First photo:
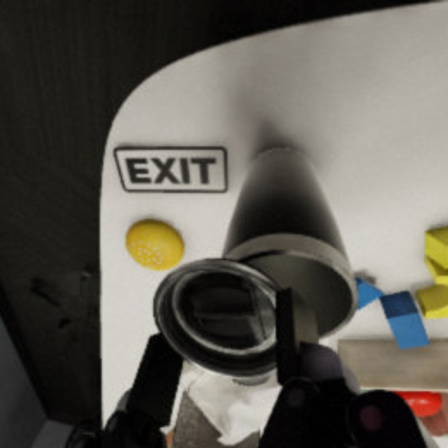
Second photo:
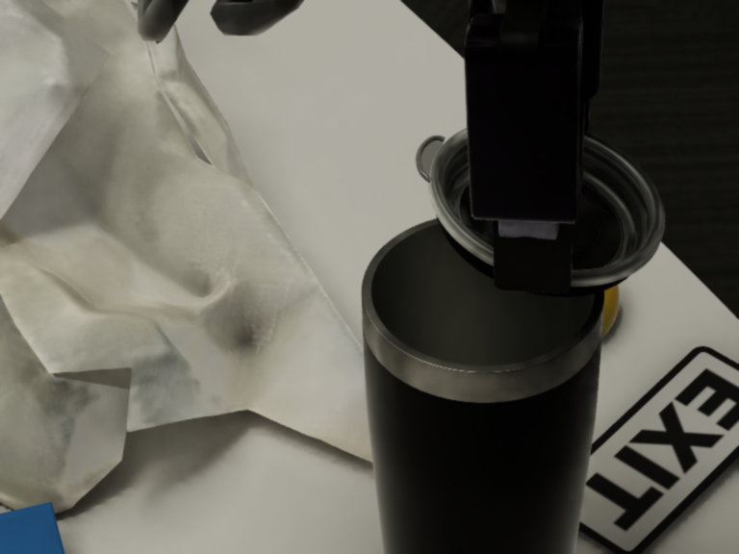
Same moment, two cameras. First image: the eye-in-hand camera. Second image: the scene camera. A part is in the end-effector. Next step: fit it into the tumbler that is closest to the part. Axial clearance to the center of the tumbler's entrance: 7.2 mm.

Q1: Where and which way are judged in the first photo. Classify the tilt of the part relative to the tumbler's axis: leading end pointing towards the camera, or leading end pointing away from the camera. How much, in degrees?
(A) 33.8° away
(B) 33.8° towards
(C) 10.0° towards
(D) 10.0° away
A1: D
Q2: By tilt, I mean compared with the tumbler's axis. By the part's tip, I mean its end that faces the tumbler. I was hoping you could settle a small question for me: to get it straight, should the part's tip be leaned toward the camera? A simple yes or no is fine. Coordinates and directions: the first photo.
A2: Yes
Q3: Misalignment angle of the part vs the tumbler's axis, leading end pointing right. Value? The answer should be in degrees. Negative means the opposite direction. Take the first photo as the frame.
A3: 6.5
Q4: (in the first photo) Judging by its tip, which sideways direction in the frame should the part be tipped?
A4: Left
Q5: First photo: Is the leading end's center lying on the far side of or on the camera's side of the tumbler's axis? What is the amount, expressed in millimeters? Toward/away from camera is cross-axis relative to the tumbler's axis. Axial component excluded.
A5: Far side, 1 mm
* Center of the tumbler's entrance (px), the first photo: (282, 304)
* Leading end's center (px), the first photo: (227, 311)
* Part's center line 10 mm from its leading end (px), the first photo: (222, 325)
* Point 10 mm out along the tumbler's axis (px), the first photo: (283, 320)
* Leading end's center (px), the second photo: (539, 223)
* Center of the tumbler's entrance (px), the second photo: (482, 289)
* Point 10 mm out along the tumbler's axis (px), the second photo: (483, 263)
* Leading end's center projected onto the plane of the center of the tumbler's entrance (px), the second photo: (538, 242)
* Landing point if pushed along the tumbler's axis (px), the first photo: (229, 300)
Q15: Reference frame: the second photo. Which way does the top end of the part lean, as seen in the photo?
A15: Right
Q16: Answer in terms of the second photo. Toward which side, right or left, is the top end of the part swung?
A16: right
